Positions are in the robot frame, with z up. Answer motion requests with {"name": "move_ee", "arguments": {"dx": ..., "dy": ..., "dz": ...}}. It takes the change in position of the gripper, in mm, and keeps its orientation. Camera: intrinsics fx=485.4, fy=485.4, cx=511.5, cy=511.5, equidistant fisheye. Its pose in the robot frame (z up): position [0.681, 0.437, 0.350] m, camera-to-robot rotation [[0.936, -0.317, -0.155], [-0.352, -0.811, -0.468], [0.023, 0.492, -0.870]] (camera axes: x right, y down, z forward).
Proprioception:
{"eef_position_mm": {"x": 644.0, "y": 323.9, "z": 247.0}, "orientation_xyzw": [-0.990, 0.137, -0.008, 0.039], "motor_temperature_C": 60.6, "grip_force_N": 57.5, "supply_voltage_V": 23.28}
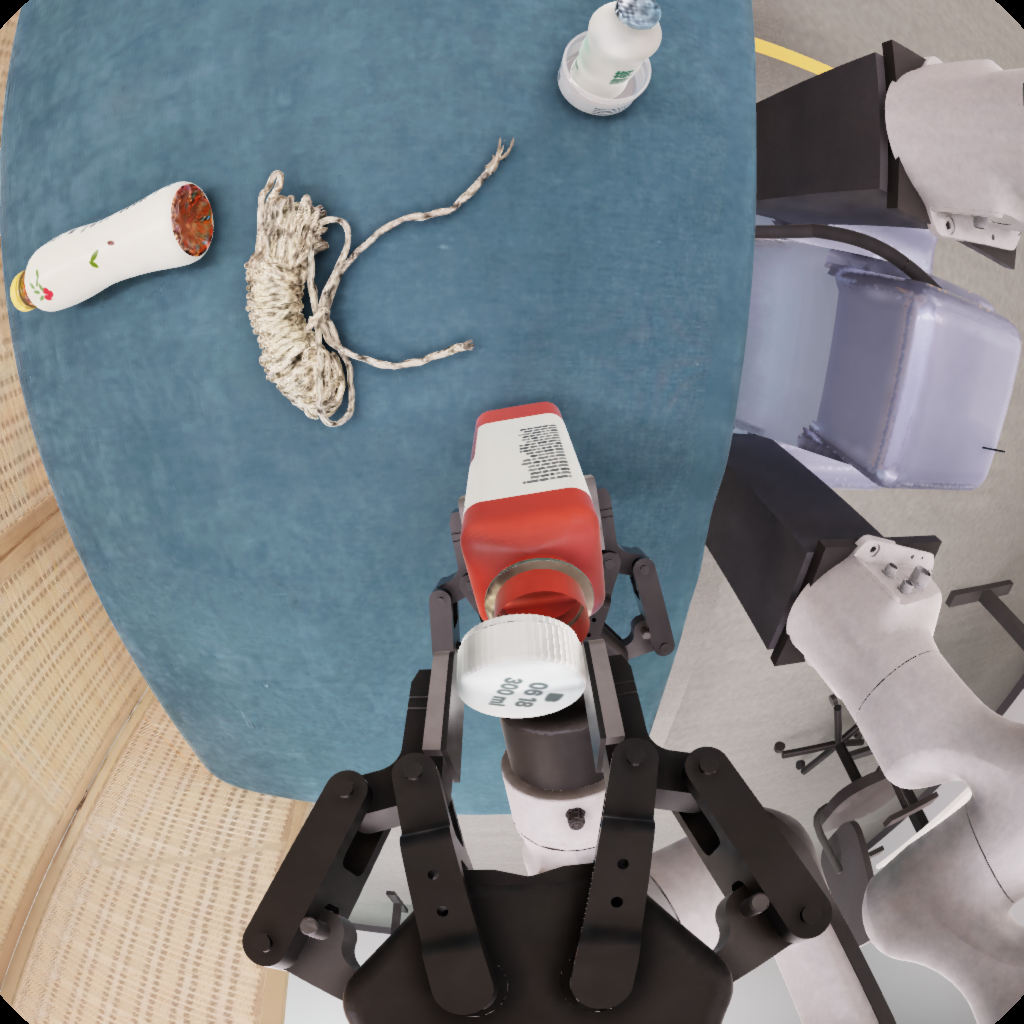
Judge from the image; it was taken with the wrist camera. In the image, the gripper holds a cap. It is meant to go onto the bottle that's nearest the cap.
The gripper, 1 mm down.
{"name": "move_ee", "arguments": {"dx": 0.0, "dy": 0.0, "dz": -1.0}}
